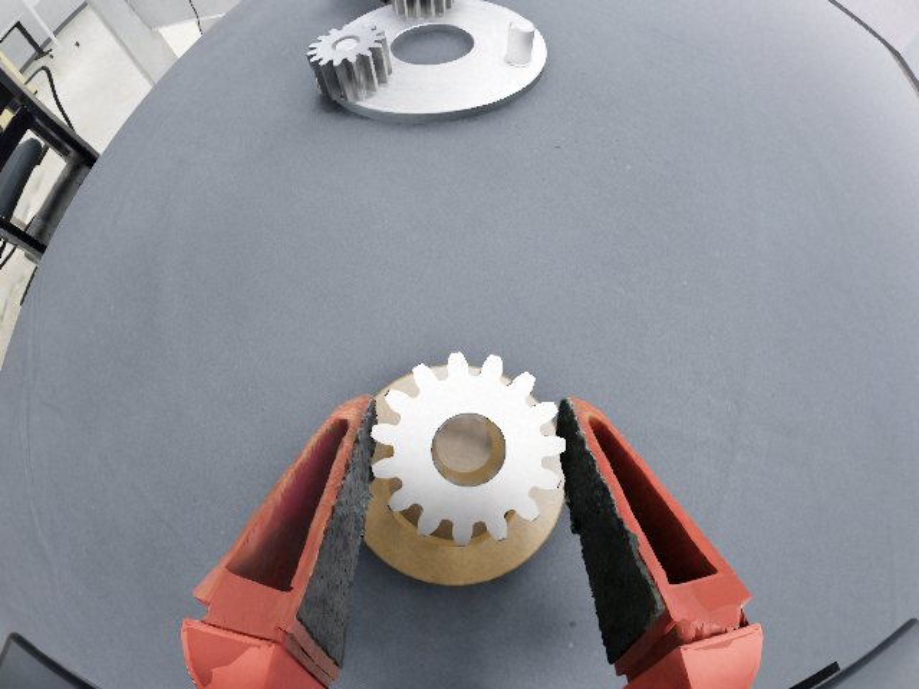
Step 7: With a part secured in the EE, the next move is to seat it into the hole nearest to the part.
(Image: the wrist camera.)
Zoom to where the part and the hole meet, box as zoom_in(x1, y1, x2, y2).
zoom_in(330, 220, 660, 550)
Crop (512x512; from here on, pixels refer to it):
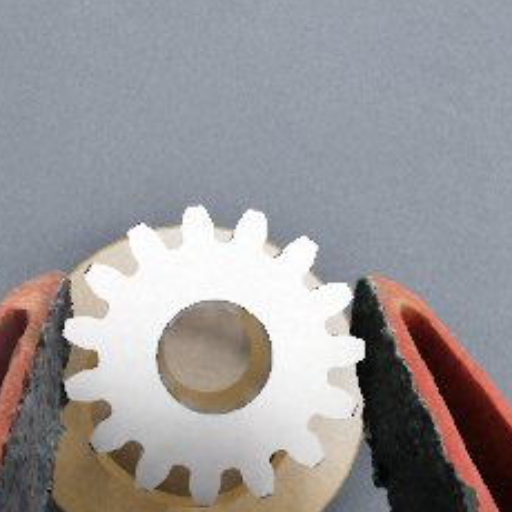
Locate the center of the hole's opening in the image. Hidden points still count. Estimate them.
[190, 399]
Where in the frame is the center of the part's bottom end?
[207, 349]
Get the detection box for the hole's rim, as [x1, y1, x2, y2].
[80, 288, 303, 507]
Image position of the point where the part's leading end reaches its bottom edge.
[207, 467]
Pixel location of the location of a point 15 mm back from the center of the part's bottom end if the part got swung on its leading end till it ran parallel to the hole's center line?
[207, 348]
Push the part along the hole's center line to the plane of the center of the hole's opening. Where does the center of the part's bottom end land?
[208, 350]
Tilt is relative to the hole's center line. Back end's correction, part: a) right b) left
b
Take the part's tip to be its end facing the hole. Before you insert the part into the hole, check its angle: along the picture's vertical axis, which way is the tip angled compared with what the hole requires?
Up
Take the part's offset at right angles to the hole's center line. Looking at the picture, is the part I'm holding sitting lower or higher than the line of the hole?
higher
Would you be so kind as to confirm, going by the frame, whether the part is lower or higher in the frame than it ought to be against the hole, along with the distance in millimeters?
Higher, 10.6 mm
